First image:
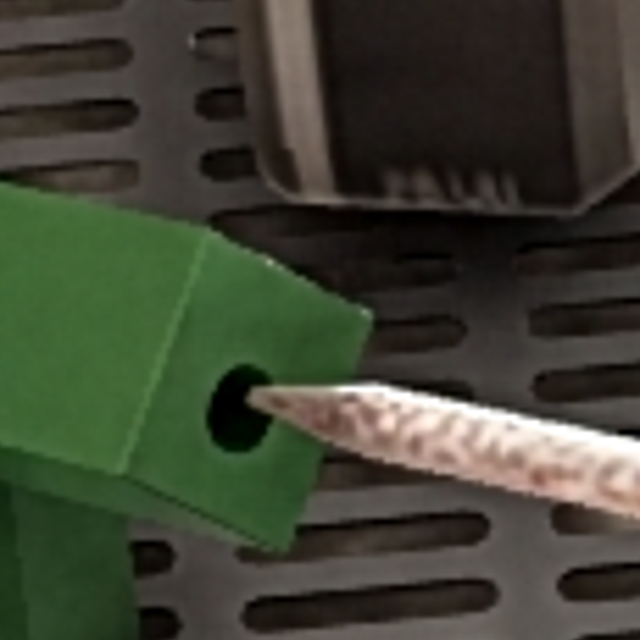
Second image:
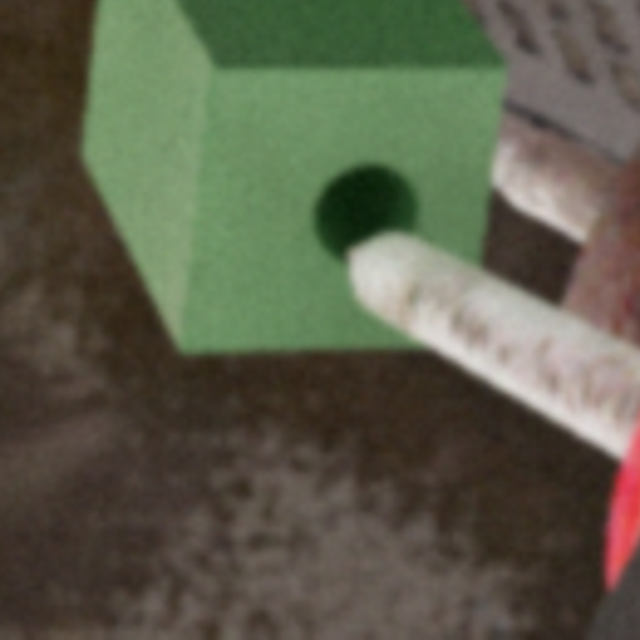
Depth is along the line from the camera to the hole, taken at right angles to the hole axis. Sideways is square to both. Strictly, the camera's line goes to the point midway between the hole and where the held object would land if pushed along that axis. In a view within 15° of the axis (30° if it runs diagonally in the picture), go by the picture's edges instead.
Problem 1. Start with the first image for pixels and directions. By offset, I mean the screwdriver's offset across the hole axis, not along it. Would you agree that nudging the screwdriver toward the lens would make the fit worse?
Yes

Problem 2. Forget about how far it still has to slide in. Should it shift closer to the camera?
No

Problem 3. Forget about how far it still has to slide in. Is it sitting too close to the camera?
Yes

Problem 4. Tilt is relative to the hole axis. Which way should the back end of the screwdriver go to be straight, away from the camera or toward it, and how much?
Toward the camera, 19 degrees.

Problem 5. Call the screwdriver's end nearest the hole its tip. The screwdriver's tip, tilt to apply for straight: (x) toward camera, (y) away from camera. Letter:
y

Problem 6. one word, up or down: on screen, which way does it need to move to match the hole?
down
